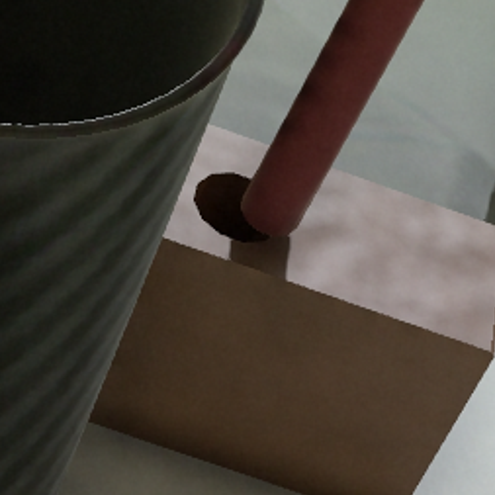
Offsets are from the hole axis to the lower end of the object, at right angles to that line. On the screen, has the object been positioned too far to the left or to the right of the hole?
It has been positioned too far to the right.
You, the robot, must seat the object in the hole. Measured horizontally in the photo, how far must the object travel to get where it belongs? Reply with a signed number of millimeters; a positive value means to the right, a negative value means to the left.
-4 mm
